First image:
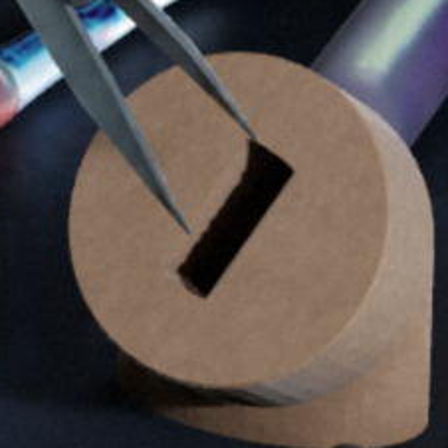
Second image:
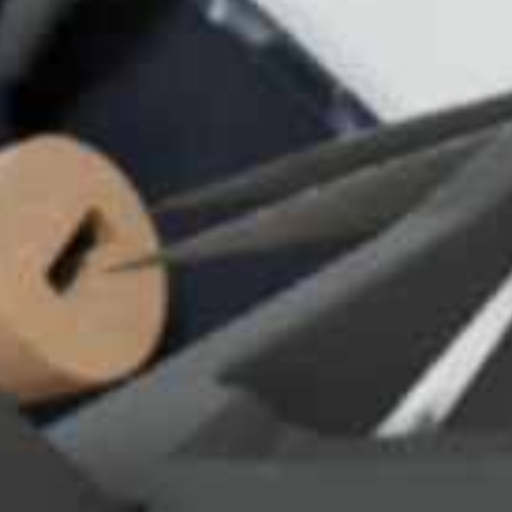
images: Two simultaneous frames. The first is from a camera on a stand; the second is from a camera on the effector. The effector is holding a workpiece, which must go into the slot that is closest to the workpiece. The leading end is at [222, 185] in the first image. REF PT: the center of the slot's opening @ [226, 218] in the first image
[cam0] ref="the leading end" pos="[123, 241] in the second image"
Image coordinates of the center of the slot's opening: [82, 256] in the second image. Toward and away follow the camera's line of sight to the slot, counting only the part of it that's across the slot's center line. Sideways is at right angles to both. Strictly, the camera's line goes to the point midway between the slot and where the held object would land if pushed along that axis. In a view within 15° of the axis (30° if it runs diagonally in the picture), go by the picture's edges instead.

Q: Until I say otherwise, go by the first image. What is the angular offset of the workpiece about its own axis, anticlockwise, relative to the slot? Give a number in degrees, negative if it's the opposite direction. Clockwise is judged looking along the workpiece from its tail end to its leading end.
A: 2.9
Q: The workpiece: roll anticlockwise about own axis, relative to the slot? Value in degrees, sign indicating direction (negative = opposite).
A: 2.9
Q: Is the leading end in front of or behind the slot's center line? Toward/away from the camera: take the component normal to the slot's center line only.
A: in front
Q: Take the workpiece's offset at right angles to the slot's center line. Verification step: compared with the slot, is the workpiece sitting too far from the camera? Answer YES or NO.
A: NO
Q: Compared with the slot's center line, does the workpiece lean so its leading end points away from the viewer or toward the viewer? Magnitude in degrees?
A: 1.1 degrees away
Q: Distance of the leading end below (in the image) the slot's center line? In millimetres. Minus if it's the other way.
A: -3.1
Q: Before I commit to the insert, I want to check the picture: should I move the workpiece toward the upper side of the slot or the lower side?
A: Move it toward the lower side in the picture.
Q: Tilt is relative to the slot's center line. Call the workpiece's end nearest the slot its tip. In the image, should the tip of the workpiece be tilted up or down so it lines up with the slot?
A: up
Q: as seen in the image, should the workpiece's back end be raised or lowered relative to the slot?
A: it should be lowered.
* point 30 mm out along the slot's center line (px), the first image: [143, 175]
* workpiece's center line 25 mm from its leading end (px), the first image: [173, 120]
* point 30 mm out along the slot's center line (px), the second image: [231, 203]
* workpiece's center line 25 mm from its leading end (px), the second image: [246, 210]
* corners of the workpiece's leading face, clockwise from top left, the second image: [143, 209], [145, 213], [103, 275], [100, 271]
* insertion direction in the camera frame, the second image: [-0.84, 0.33, 0.43]
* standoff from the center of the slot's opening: 12.0 mm
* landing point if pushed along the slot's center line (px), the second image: [67, 261]
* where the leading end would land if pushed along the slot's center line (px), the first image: [253, 202]
